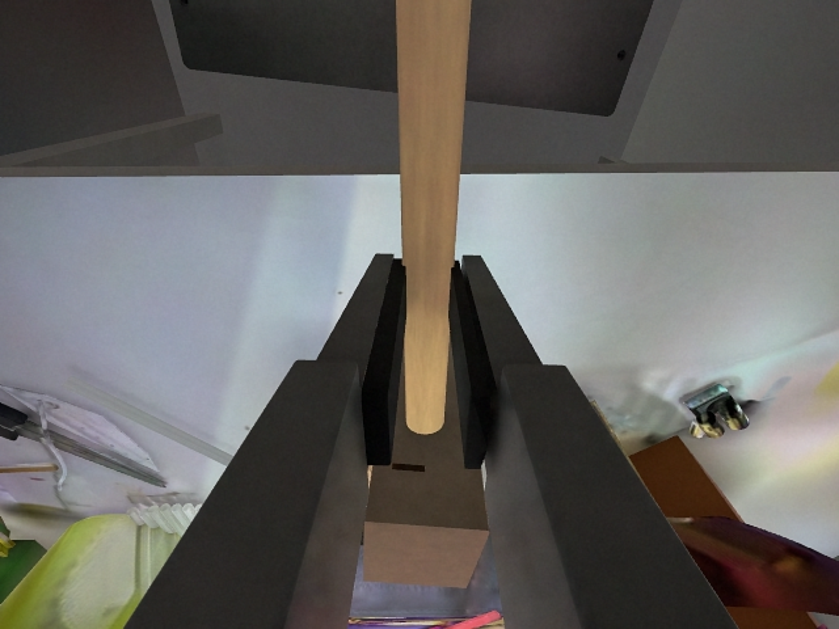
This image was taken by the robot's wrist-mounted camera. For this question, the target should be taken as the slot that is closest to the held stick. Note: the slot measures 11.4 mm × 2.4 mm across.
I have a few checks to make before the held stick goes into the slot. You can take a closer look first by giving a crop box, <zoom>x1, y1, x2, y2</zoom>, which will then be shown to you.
<zoom>250, 320, 520, 590</zoom>
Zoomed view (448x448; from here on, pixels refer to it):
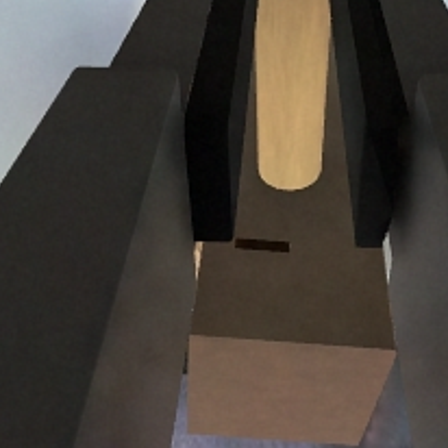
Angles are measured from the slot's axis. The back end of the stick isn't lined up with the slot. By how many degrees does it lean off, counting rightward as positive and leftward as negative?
-5°
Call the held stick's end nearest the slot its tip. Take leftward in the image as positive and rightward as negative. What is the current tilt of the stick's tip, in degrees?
-5°
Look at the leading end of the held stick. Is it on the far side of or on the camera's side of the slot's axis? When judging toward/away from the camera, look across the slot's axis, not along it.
Camera's side
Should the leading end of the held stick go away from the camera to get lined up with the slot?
Yes
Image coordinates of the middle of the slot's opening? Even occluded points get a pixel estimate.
(262,245)
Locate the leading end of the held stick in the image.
(289,187)
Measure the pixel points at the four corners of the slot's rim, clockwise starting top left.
(235,237), (289,242), (289,252), (234,248)
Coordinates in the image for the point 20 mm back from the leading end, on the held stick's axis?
(290,105)
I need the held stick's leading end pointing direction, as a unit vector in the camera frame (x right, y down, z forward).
[-0.01, 0.83, 0.56]
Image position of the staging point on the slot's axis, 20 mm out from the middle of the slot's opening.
(270,184)
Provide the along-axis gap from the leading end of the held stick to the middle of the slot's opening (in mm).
26.1
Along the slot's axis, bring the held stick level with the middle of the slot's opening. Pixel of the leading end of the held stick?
(276,269)
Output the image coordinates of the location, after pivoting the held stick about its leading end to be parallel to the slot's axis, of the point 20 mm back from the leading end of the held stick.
(301,106)
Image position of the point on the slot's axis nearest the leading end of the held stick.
(273,162)
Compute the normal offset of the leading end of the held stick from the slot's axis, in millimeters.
5.9
